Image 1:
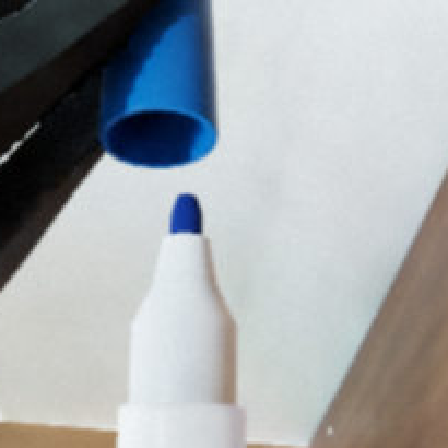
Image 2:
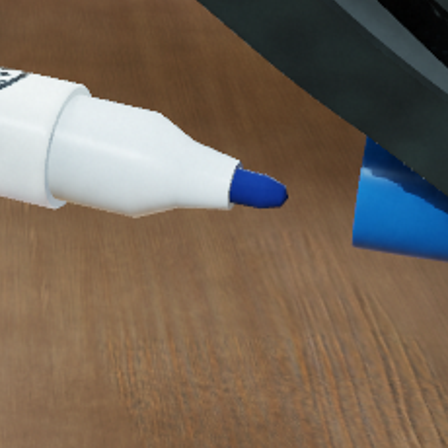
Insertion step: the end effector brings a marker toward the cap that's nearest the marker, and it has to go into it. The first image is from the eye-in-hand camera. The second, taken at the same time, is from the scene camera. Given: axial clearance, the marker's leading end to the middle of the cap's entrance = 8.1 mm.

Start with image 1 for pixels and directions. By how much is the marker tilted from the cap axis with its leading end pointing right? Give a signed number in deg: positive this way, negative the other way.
1

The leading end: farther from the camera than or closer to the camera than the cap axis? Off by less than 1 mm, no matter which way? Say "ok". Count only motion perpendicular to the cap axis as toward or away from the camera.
ok

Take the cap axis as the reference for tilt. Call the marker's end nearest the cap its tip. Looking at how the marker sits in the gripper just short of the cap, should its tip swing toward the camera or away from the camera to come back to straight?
Its tip should swing 7° away from the camera.

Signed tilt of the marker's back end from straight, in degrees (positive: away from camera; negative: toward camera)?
+7°

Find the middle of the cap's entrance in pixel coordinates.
[158, 139]

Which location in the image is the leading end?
[187, 192]

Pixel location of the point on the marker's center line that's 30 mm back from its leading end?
[182, 428]

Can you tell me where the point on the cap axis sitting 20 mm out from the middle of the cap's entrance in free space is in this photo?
[157, 277]

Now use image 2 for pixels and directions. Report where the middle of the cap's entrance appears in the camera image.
[362, 180]

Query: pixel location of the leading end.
[288, 197]

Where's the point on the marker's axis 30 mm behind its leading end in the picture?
[51, 142]

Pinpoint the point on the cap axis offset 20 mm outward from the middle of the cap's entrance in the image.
[190, 153]

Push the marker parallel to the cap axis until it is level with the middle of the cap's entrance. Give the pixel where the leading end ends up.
[358, 209]

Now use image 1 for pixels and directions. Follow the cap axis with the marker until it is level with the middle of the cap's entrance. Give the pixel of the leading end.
[186, 140]

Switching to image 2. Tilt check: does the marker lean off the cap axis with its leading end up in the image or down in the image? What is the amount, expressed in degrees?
Down, 4°

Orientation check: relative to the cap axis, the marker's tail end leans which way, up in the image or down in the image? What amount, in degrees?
Up, 4°

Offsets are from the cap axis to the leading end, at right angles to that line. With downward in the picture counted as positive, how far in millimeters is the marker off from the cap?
+3.3 mm

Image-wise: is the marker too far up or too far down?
Too far down

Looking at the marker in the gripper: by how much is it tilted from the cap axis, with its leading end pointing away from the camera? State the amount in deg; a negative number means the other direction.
-6
